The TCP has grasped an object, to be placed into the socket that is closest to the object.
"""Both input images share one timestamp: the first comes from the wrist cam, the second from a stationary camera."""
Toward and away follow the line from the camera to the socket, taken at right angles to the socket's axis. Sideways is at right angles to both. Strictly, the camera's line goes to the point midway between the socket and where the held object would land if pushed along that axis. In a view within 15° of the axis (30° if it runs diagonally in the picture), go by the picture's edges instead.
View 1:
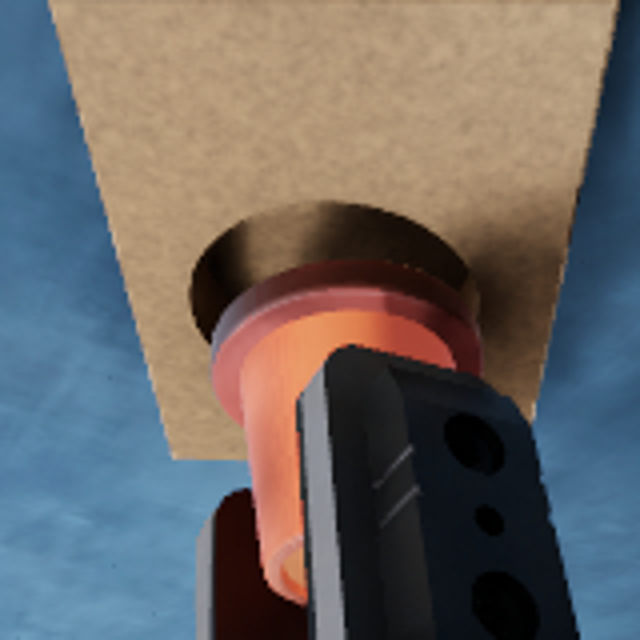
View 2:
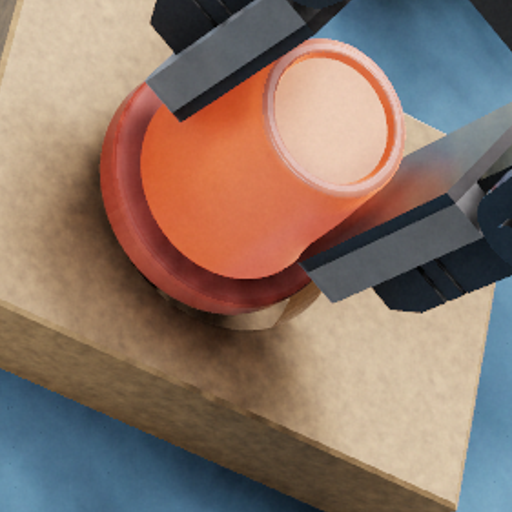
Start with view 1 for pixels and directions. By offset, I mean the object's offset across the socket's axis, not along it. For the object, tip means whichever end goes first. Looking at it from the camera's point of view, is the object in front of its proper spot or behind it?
behind

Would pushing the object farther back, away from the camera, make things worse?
Yes

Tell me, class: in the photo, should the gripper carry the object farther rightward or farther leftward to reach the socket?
It should carry it farther leftward.

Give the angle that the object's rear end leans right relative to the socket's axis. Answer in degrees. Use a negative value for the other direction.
5.0

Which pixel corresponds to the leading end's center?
[345, 350]

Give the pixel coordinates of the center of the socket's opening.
[333, 310]

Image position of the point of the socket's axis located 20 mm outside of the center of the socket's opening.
[324, 442]

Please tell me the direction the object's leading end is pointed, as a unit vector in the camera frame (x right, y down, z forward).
[-0.04, -0.80, 0.60]

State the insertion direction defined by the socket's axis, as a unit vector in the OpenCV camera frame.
[0.05, -0.79, 0.61]

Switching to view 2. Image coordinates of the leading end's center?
[214, 190]

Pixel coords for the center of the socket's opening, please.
[223, 199]

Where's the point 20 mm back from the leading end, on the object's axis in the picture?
[291, 143]

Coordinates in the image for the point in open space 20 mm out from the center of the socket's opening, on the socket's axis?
[305, 143]

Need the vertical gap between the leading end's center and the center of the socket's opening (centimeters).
0.36

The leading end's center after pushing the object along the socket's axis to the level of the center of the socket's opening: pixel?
[200, 200]

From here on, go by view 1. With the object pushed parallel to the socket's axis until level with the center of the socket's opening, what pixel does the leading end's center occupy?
[347, 328]
